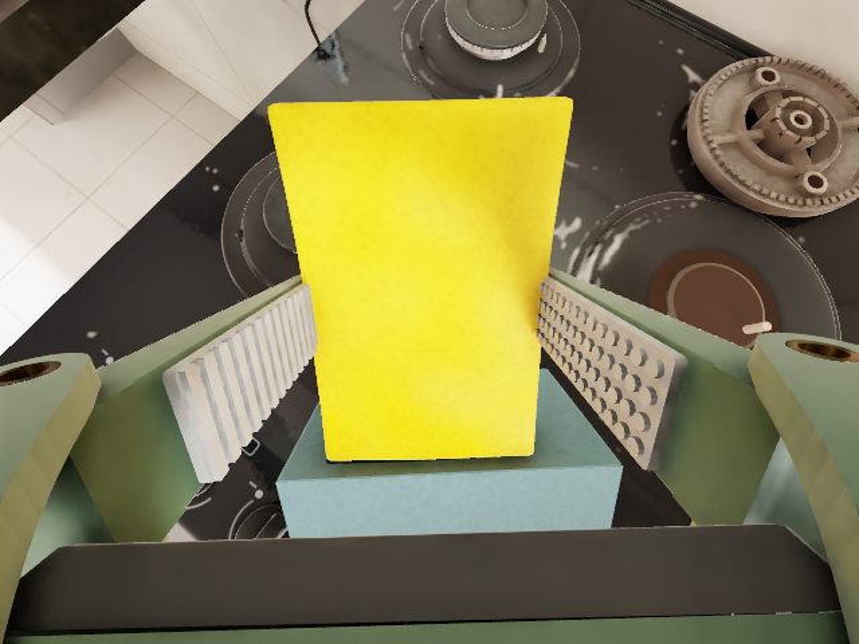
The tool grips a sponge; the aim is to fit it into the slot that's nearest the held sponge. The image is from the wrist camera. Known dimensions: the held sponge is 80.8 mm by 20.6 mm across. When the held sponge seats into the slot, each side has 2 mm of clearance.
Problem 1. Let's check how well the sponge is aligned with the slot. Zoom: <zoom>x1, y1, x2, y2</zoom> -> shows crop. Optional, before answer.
<zoom>100, 0, 630, 530</zoom>
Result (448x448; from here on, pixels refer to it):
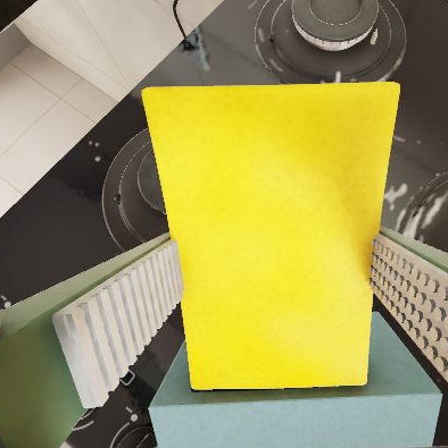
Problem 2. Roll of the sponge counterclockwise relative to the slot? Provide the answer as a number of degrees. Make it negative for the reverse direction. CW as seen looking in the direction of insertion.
-1
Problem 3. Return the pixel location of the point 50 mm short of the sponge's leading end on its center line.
(276, 279)
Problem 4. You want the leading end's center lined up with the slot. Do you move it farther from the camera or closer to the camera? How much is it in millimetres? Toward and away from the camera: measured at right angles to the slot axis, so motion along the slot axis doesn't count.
farther, 5 mm
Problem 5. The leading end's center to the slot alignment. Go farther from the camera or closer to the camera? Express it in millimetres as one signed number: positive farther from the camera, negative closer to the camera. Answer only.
5
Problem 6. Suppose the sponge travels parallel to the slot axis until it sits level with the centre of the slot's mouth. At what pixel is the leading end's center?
(279, 379)
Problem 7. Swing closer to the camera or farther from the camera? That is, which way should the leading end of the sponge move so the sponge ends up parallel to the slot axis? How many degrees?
0°
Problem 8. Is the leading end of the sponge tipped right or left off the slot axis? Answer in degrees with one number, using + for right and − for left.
-1
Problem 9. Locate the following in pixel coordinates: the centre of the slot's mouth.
(278, 371)
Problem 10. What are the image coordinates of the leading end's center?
(279, 374)
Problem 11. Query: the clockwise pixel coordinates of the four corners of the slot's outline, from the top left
(201, 360), (355, 352), (370, 385), (188, 393)
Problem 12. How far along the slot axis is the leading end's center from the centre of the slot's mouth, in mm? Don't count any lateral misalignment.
3 mm
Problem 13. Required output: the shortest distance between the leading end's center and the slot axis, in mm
5 mm
